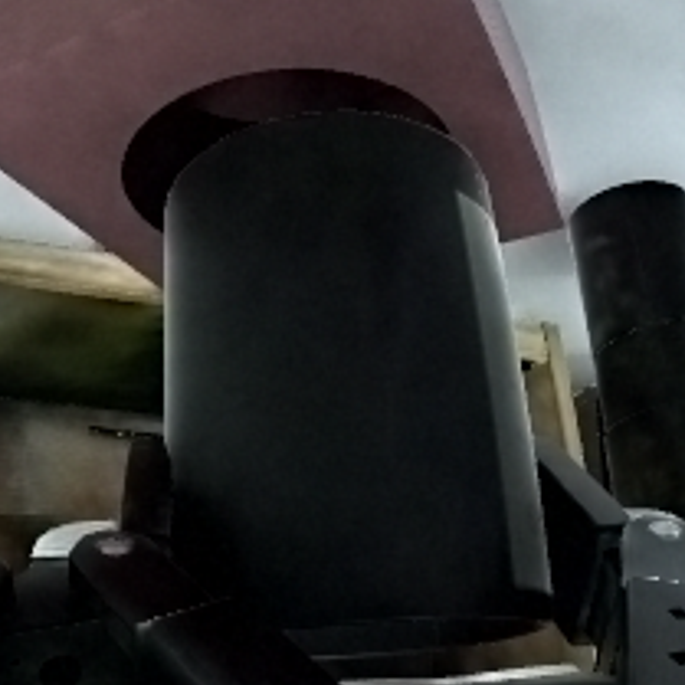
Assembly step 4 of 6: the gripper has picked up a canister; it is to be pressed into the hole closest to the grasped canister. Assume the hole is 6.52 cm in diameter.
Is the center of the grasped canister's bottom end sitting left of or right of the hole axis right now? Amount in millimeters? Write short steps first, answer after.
Leading end at (326, 202), hole at (289, 178)
Gap along the axis ≈ 4.1 mm
Pushed straight in, it lands at (324, 185)
Its miss has a component of 34.0 px right
Scale that way ≈ 5.11 px/mm
Offset = 34.0 / 5.11 = 6.7 mm
So: Right, 6.7 mm
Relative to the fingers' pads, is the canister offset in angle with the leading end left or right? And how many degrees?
0°
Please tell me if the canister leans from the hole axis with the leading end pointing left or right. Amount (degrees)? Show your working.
Leading end at (326, 202)
50 mm back along its center line: (347, 450)
If it were straight, that would be at (345, 449)
The difference has a component of 1.9 px right
At about 5.78 px/mm, that's 1.9 / 5.78 = 0.3 mm
Its rear end leans asin(0.3 / 50) = 0° that way
So: 0°
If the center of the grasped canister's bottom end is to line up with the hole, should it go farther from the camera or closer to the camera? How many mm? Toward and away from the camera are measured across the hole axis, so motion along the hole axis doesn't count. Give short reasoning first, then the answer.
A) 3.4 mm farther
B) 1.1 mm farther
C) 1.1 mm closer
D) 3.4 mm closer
Leading end at (326, 202), hole at (289, 178)
Gap along the axis ≈ 4.1 mm
Pushed straight in, it lands at (324, 185)
Its miss has a component of 9.6 px farther from the camera
Scale that way ≈ 2.84 px/mm
Offset = 9.6 / 2.84 = 3.4 mm
So: D
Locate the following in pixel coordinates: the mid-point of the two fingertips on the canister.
(338, 477)
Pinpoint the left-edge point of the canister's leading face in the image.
(168, 216)
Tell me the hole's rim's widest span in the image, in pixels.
335 px
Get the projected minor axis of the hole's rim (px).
190 px
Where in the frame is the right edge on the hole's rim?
(456, 167)
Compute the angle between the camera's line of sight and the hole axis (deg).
56°
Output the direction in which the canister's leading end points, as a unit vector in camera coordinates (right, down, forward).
[-0.02, -0.92, 0.39]
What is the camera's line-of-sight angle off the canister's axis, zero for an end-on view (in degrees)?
58°
